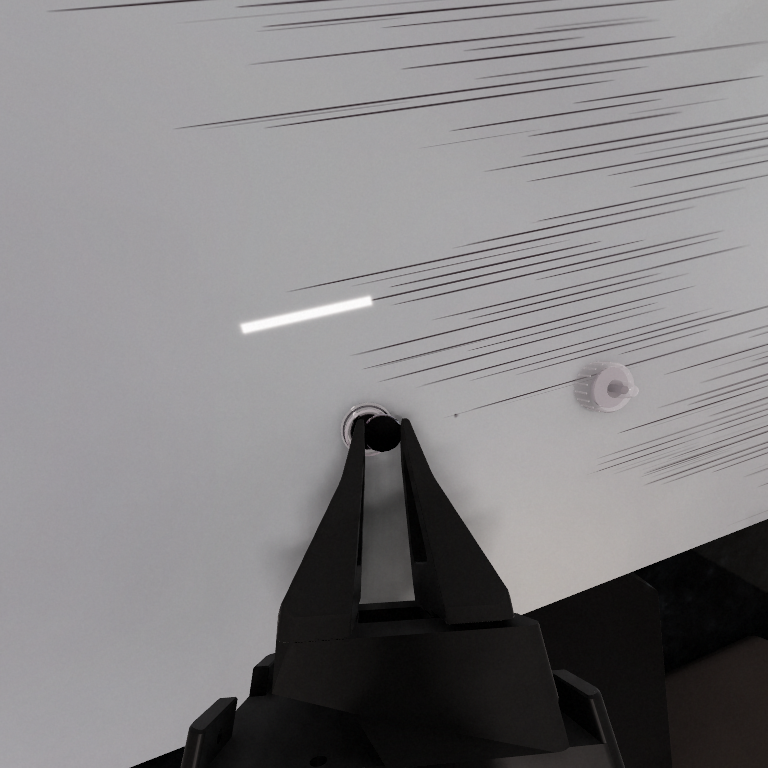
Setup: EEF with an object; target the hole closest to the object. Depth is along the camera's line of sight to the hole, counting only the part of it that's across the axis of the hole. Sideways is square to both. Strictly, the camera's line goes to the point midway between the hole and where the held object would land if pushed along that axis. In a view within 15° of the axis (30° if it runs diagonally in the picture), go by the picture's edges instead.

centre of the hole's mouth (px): x=369, y=433
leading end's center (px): x=382, y=431
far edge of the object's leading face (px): x=389, y=448
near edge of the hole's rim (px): x=361, y=414
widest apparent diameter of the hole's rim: 43 px
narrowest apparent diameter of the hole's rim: 40 px
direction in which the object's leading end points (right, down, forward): [-0.06, -0.19, 0.98]
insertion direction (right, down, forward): [-0.16, -0.13, 0.98]
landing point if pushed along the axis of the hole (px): x=381, y=430
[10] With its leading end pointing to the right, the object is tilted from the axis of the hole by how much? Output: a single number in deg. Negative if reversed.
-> 7
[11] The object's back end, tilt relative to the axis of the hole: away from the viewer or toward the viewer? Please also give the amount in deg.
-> 1 deg away
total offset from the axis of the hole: 6.6 mm
